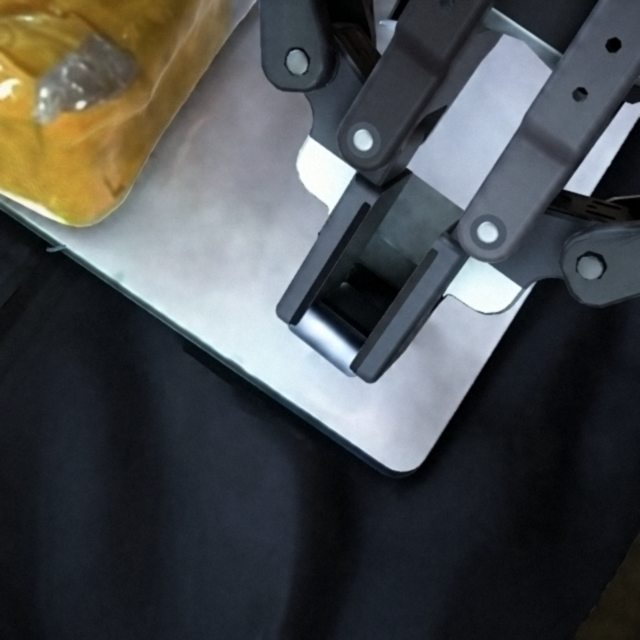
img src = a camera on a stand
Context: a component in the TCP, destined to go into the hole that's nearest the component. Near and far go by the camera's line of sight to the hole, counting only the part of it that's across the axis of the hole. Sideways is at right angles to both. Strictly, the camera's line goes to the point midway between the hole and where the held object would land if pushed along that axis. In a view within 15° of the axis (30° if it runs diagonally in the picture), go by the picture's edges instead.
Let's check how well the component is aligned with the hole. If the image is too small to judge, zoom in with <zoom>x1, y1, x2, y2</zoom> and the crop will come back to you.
<zoom>290, 250, 470, 430</zoom>
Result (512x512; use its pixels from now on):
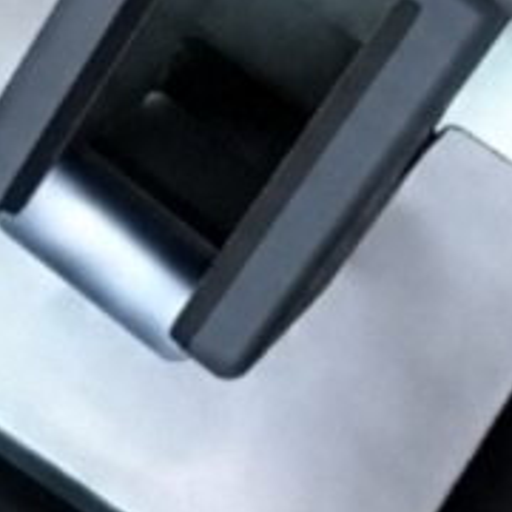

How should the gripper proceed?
Tilt the component's back end 22.0° farther from the camera, pivoting on its leading end. Shift the component 4.7 mm closer to the camera. Then push it straight in.

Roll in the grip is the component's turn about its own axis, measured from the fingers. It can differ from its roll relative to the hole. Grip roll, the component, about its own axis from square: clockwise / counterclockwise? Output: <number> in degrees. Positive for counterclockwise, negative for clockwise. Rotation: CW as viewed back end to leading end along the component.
-2.2

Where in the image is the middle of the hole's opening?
[238, 122]

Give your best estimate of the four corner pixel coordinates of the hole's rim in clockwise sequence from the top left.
[192, 29], [335, 137], [283, 212], [145, 108]

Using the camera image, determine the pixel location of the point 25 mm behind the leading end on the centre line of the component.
[100, 258]

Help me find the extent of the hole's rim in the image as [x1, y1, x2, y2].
[145, 29, 335, 212]

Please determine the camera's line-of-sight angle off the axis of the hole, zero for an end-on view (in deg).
42.4°

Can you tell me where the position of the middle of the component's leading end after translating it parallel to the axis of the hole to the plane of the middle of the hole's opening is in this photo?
[207, 150]
